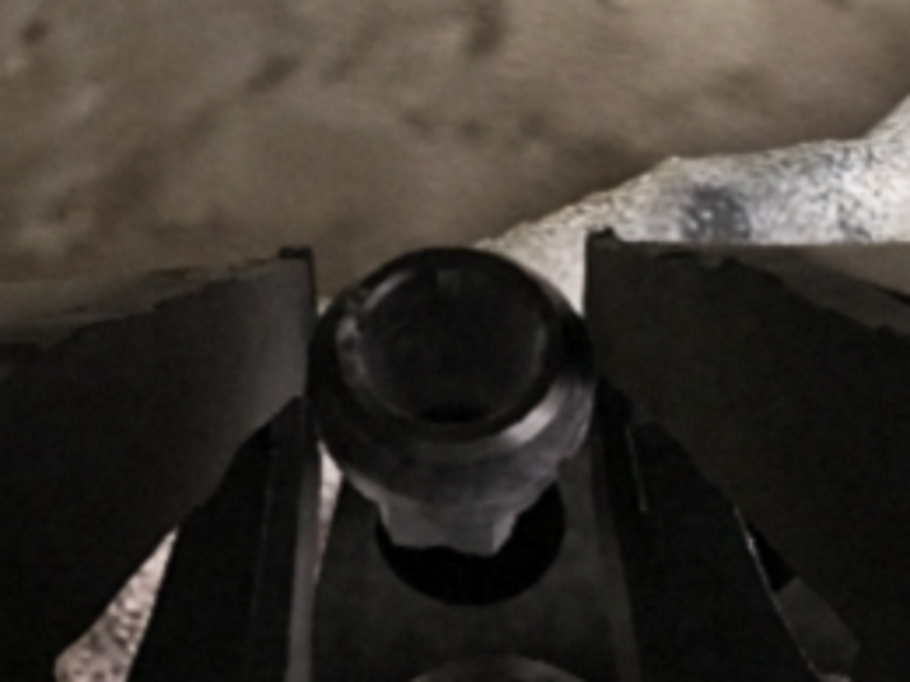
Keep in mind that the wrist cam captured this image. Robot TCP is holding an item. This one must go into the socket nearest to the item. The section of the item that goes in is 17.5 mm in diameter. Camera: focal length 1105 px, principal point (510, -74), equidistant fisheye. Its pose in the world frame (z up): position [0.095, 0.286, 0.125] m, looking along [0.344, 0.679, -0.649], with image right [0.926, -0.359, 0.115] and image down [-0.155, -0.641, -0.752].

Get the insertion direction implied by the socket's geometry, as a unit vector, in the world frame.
[0.00, 0.00, -1.00]

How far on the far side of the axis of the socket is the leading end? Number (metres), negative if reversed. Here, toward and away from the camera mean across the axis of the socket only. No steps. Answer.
0.0017

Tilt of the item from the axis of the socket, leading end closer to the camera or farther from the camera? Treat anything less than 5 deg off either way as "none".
none

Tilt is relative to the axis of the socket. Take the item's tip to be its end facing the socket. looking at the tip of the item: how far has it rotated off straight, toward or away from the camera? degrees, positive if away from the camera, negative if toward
+2°

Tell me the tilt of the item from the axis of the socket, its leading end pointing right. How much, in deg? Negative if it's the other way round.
4

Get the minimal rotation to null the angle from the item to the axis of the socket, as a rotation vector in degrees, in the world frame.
[1, 5, 0]

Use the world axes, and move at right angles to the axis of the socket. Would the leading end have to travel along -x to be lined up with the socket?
no
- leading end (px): (453, 475)
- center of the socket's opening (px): (469, 516)
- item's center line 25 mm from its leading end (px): (450, 360)
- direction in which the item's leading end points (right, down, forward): [-0.04, 0.75, 0.66]
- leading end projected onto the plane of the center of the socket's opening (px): (449, 495)
